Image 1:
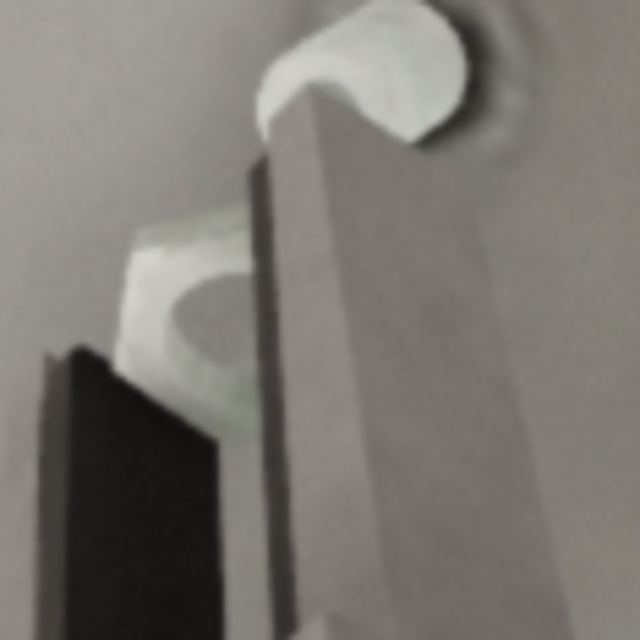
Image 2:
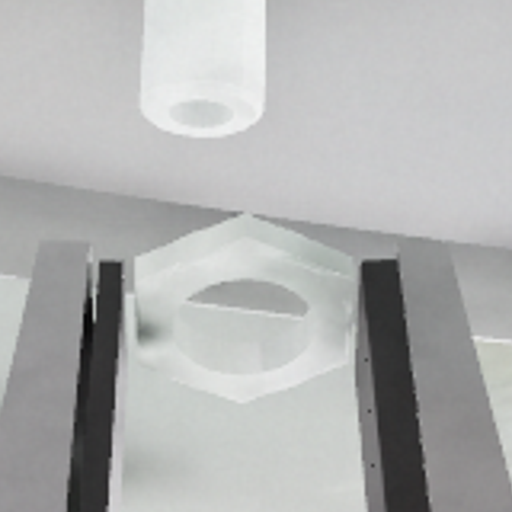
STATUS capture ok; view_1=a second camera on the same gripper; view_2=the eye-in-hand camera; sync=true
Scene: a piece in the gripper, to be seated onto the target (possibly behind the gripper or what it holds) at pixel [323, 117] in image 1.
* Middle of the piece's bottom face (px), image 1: (255, 308)
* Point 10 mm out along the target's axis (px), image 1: (272, 151)
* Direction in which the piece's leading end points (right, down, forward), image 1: [0.07, -0.63, 0.78]
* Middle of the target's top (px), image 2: (201, 114)
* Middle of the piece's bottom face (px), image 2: (242, 295)
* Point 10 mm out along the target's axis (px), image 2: (197, 218)
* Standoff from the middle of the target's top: 19.7 mm
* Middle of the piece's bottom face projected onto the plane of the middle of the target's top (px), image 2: (248, 78)
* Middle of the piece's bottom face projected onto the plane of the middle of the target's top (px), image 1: (356, 226)
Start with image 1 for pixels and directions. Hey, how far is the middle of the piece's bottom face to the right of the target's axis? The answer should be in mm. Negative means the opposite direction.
+2.5
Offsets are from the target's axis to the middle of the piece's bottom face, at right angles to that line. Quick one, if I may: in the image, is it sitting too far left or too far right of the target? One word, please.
right
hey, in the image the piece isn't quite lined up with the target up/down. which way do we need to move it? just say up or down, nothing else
up
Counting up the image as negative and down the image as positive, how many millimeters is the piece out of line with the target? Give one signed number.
+8.1 mm
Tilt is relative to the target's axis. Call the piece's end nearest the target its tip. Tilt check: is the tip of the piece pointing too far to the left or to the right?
left
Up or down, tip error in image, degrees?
Up 18°
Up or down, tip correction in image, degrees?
Down 18°
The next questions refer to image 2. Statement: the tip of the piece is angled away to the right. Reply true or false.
false
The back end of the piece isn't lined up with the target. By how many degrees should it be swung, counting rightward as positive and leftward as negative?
-2°
